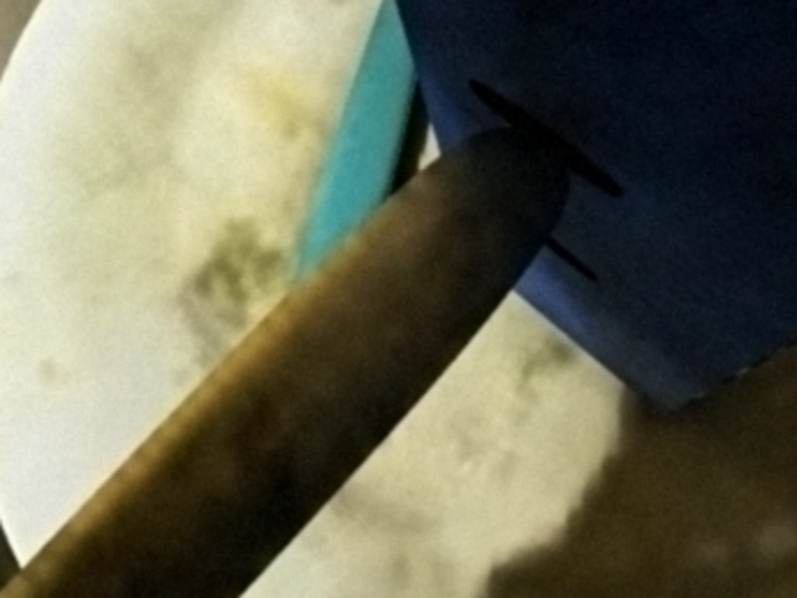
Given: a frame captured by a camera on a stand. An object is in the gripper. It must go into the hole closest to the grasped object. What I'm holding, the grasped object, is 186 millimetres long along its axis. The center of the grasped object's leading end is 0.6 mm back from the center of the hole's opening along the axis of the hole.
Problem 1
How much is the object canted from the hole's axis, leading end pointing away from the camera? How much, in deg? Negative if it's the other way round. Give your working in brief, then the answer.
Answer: Leading end at (542, 143)
50 mm back along its center line: (183, 517)
If it were straight, that would be at (202, 513)
The difference has a component of 19.1 px nearer to the camera
At about 3.77 px/mm, that's 19.1 / 3.77 = 5.1 mm
Its back end leans asin(5.1 / 50) = 6° that way, so its leading end points further from the camera
=> 6

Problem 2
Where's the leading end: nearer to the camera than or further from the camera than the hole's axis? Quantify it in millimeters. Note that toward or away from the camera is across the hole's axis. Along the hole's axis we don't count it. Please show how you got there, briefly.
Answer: Leading end at (542, 143), hole at (542, 137)
Gap along the axis ≈ 0.6 mm
Pushed straight in, it lands at (546, 139)
Its miss has a component of 0.5 px nearer to the camera
Scale that way ≈ 3.19 px/mm
Offset = 0.5 / 3.19 = 0.2 mm
=> Nearer, 0.2 mm

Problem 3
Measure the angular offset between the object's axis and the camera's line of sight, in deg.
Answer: 65°

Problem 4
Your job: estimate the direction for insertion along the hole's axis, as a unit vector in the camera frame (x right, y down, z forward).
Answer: [0.68, -0.71, 0.19]

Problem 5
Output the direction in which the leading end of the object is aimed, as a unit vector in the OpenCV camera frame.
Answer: [0.68, -0.67, 0.29]
